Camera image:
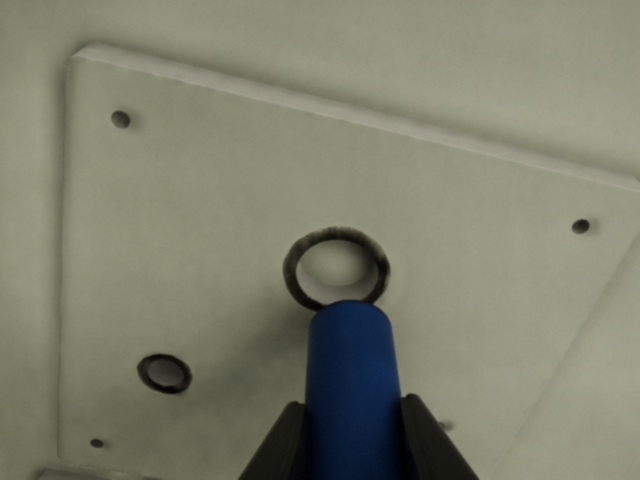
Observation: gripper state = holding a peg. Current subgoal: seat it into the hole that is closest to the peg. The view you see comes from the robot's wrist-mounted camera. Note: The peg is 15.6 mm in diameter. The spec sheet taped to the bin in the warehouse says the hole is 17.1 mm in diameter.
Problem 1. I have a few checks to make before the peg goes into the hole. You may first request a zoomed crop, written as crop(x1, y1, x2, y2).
crop(170, 160, 490, 480)
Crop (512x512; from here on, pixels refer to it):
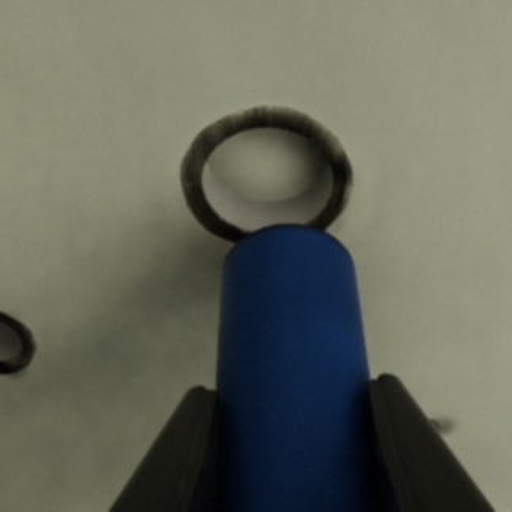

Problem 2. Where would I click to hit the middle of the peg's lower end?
(288, 275)

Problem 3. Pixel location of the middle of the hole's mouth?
(267, 183)

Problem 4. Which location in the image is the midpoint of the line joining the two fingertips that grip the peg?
(306, 438)

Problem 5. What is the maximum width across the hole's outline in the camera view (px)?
133 px

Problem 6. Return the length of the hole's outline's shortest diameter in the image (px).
108 px

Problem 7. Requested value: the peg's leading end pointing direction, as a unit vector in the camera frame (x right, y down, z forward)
[0.01, -0.51, 0.86]

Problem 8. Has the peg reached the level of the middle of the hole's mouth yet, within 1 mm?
no

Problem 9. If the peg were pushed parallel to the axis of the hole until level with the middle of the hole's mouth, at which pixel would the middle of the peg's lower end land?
(285, 193)

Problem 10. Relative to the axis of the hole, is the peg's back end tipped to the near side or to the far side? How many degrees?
near side, 1°

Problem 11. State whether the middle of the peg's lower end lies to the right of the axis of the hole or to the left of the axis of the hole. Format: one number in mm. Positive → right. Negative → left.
2.4

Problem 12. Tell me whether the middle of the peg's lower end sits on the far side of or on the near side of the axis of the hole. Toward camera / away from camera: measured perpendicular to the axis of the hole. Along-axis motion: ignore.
far side

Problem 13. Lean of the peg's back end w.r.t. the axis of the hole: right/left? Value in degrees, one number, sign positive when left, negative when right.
-1

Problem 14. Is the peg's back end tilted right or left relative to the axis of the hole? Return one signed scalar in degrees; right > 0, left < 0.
1
